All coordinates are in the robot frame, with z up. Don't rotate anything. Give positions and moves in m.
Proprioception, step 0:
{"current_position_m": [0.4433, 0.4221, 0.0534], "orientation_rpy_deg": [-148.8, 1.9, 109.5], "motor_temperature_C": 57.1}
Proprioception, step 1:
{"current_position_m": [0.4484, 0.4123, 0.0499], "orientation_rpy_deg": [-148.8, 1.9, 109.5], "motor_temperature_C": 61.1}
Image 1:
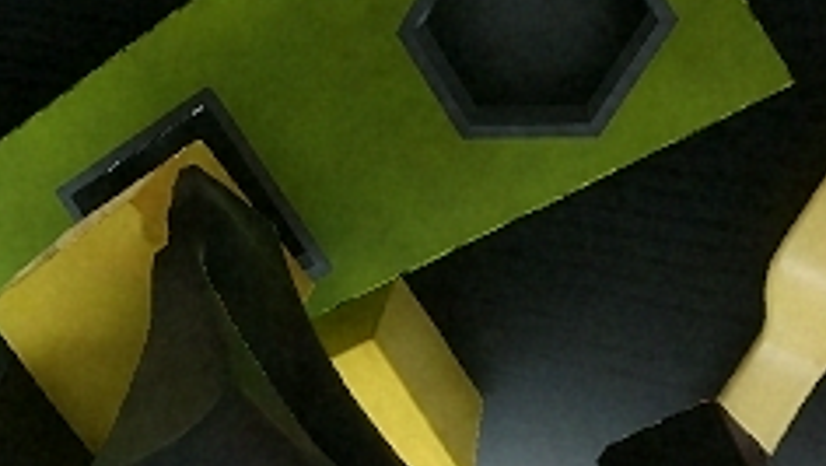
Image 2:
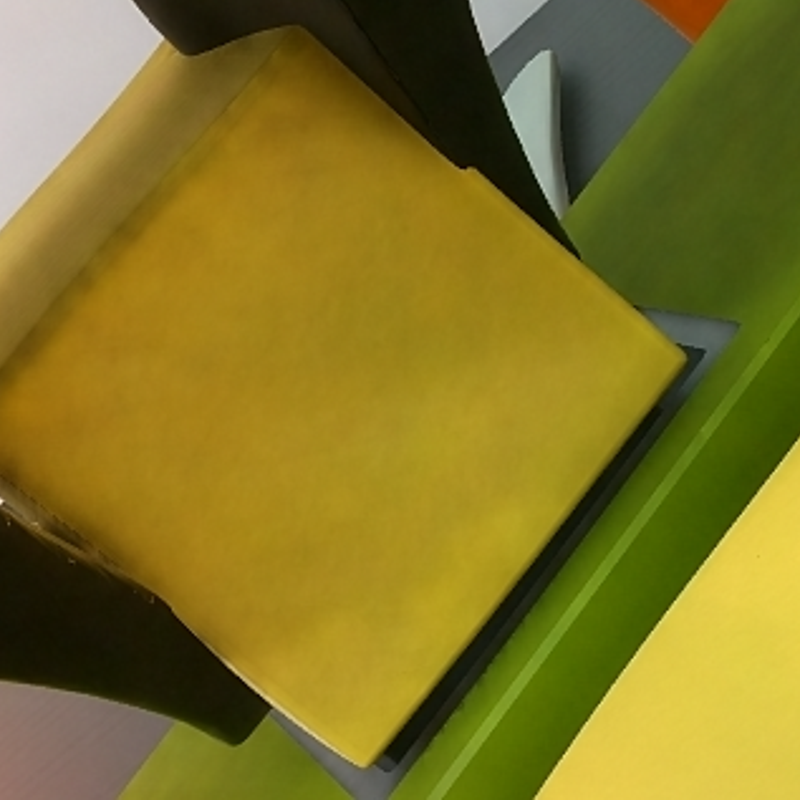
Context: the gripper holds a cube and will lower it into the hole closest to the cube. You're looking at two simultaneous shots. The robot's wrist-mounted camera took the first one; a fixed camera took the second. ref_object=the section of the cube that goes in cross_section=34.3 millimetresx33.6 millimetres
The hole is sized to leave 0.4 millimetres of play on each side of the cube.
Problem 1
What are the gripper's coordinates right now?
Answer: [0.4484, 0.4123, 0.0499]
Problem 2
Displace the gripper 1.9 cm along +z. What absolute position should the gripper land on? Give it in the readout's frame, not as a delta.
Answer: [0.4484, 0.4123, 0.0689]
